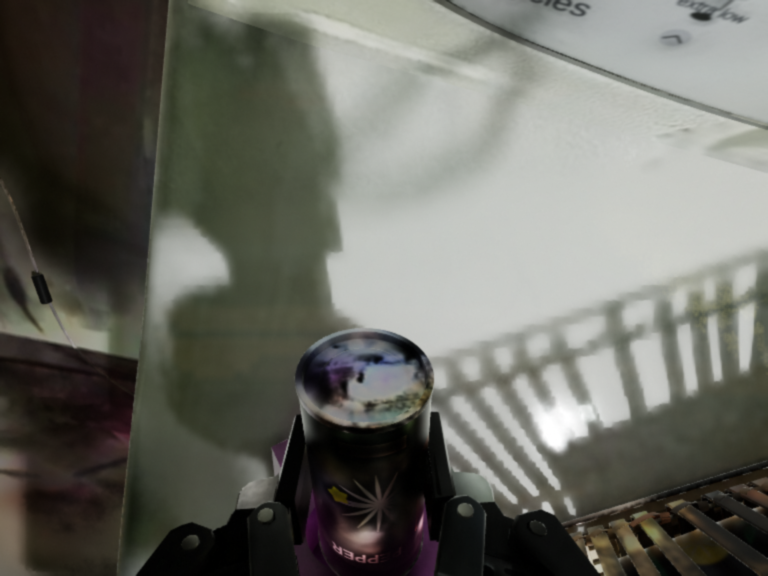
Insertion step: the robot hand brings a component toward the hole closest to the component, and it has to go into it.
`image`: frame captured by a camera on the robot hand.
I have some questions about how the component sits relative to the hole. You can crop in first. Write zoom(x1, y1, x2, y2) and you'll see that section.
zoom(170, 146, 600, 576)
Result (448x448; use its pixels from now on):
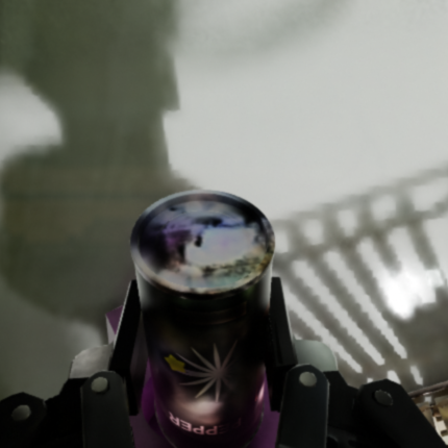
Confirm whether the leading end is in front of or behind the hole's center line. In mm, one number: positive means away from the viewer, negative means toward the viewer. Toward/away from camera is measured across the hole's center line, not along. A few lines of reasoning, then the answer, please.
Leading end at [209, 400], hole at [194, 396]
Gap along the axis ≈ 5.3 mm
Pushed straight in, it lands at [209, 410]
Its miss has a component of 15.0 px toward the viewer
Scale that way ≈ 2.08 px/mm
Offset = 15.0 / 2.08 = 7.2 mm
Answer: -7.2
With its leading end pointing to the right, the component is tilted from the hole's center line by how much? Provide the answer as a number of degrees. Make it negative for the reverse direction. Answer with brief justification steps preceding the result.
Leading end at [209, 400]
50 mm back along its center line: [205, 318]
If it were straight, that would be at [206, 293]
The difference has a component of 2.6 px to the left
At about 2.9 px/mm, that's 2.6 / 2.9 = 0.9 mm
Its rear end leans asin(0.9 / 50) = 1° that way, so its leading end points to the right
Answer: 1
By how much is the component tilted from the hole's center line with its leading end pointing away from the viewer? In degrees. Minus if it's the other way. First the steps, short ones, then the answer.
Leading end at [209, 400]
50 mm back along its center line: [205, 318]
If it were straight, that would be at [206, 293]
The difference has a component of 21.9 px toward the viewer
At about 1.87 px/mm, that's 21.9 / 1.87 = 11.7 mm
Its rear end leans asin(11.7 / 50) = 14° that way, so its leading end points away from the viewer
Answer: 14
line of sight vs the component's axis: 29°
